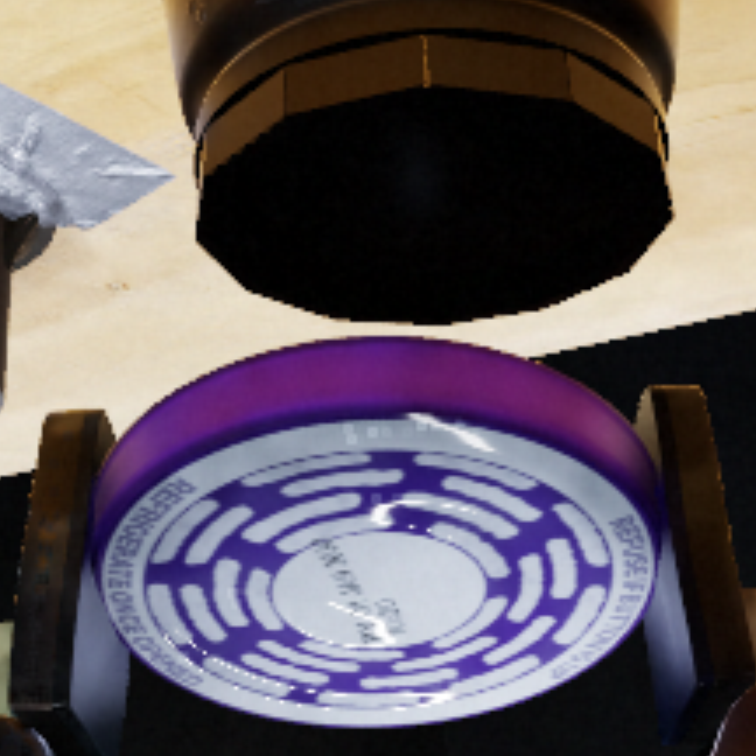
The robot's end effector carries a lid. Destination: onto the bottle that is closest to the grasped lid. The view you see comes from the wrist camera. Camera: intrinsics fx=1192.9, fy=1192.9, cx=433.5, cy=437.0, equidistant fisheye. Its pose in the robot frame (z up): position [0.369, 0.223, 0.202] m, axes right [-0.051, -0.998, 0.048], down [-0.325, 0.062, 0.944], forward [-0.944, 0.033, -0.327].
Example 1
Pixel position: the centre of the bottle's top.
(435, 228)
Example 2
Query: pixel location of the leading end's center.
(376, 535)
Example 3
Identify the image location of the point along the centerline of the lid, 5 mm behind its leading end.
(378, 570)
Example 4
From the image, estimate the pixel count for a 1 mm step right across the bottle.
8.1
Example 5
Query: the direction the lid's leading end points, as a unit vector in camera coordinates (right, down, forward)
[-0.06, -0.76, 0.65]
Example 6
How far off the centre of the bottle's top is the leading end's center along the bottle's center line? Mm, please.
37 mm
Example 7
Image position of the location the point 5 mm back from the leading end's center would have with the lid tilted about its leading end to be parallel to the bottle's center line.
(378, 576)
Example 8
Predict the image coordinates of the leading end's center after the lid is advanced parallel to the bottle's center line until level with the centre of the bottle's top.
(367, 255)
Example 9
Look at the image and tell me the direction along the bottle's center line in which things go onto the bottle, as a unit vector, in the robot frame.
[0.00, 0.00, -1.00]
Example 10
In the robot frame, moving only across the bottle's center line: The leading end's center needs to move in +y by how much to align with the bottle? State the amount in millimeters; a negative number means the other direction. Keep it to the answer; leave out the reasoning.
-9
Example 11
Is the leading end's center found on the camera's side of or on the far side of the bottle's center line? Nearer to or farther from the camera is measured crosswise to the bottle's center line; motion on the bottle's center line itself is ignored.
Far side
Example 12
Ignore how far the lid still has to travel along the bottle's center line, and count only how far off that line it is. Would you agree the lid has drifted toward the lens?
No
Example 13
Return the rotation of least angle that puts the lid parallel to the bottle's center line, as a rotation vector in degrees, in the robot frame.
[-2, -21, 0]
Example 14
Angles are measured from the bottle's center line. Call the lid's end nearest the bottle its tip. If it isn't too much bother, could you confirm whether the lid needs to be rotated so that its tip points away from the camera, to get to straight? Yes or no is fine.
No
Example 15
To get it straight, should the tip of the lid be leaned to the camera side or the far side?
Lean it 21° to the camera side.
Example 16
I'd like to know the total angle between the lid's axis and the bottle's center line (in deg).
21
